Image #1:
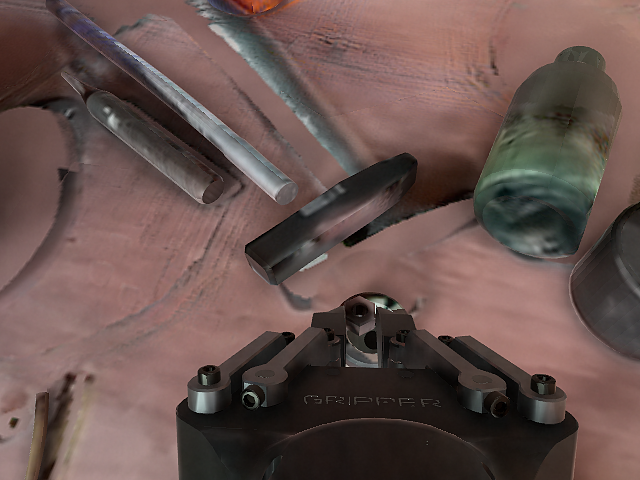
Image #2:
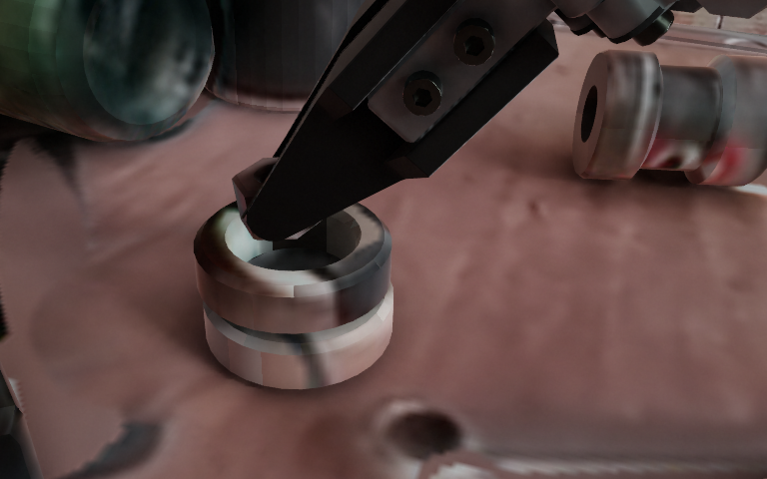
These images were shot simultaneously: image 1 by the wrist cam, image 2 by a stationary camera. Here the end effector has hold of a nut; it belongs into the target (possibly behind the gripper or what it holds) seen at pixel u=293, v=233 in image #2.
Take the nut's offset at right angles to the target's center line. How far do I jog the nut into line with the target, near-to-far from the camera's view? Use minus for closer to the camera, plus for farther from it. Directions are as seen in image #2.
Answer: +6 mm
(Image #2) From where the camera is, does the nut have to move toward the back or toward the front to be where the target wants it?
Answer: back
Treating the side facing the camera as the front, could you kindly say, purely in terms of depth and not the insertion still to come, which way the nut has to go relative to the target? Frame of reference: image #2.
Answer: Toward the back
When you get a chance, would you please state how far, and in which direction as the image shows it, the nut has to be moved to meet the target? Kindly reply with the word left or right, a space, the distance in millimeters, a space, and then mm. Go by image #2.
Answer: right 2 mm
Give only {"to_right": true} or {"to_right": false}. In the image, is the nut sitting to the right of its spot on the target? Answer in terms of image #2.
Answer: {"to_right": false}
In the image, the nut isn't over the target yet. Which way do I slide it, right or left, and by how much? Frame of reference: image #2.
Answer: Right, 2 mm
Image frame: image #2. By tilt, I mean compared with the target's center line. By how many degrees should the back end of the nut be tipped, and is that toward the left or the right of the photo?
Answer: 8°, toward the right.
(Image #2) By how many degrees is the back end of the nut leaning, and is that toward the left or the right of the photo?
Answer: 8°, toward the left.
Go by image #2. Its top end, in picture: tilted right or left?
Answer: left
